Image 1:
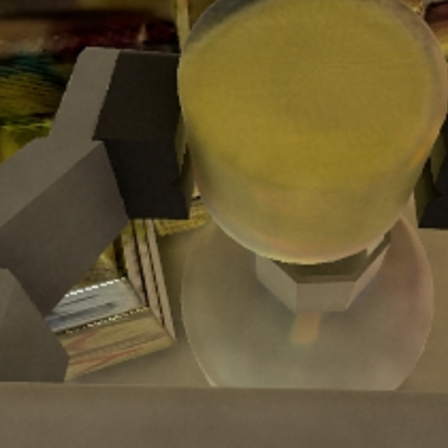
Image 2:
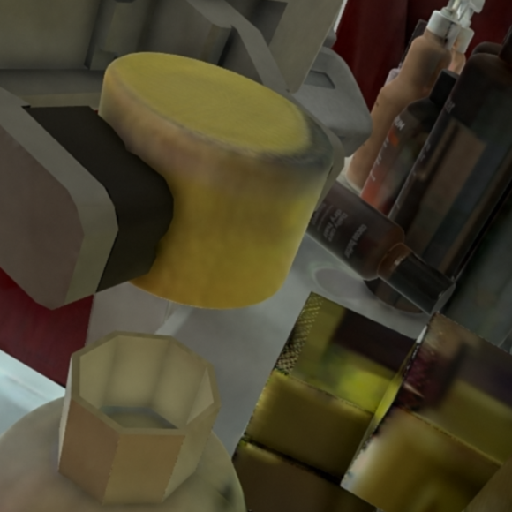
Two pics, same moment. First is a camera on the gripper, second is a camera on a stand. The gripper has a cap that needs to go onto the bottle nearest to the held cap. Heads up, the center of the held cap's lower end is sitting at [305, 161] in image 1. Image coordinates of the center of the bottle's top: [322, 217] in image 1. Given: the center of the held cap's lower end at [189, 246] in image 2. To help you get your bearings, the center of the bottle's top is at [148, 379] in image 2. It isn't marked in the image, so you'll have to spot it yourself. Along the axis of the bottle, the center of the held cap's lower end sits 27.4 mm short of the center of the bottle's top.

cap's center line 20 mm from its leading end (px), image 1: [313, 87]
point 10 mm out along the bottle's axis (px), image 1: [326, 195]
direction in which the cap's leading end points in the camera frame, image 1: [-0.08, 0.53, 0.84]
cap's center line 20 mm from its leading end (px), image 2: [221, 137]
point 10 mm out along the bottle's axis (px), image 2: [158, 340]
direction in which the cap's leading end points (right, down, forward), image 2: [-0.40, 0.71, 0.58]
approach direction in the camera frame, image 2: [-0.39, 0.72, 0.58]
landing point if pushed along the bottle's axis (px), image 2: [156, 362]
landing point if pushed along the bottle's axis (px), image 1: [298, 227]
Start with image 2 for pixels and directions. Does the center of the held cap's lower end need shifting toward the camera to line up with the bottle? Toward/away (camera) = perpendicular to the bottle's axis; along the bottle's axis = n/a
yes
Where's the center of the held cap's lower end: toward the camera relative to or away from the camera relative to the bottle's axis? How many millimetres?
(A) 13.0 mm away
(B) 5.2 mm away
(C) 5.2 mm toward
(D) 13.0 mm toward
B
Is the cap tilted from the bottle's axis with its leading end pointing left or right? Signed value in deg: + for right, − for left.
0
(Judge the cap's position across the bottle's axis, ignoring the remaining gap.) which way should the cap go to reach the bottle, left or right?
left
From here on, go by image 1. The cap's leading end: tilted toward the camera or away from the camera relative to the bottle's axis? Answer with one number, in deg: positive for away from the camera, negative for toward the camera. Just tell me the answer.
-1
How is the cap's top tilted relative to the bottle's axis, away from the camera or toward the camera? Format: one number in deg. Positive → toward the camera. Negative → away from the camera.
-1
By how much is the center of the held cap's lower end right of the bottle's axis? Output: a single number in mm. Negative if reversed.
-4.3
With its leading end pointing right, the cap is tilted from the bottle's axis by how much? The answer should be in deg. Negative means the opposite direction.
0
